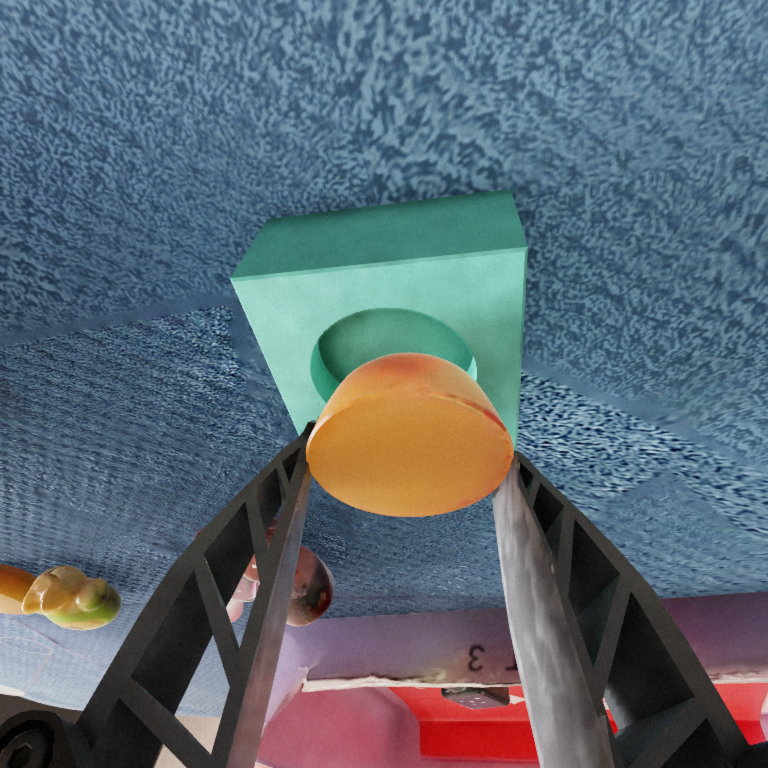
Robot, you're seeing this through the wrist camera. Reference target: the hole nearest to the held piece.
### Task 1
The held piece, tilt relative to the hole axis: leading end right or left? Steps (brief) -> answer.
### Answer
Leading end at [407, 402]
10 mm back along its center line: [408, 438]
If it were straight, that would be at [405, 438]
The difference has a component of 3.0 px right
At about 4.91 px/mm, that's 3.0 / 4.91 = 0.6 mm
Its rear end leans asin(0.6 / 10) = 3° that way, so its leading end points left
So: left

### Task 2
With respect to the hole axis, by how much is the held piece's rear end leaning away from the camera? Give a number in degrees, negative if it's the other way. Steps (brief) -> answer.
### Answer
Leading end at [407, 402]
10 mm back along its center line: [408, 438]
If it were straight, that would be at [405, 438]
The difference has a component of 0.2 px farther from the camera
At about 3.15 px/mm, that's 0.2 / 3.15 = 0.1 mm
Its rear end leans asin(0.1 / 10) = 1° that way, so its leading end points closer to the camera
So: 1

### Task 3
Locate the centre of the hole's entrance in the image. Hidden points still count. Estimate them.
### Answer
[392, 377]

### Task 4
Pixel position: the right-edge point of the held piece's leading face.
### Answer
[478, 406]

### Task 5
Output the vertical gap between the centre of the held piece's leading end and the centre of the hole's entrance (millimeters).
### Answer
7.4

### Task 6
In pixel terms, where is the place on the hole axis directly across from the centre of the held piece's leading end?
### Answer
[389, 400]

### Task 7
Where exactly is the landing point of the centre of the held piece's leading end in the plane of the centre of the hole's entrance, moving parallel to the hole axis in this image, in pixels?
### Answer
[409, 379]
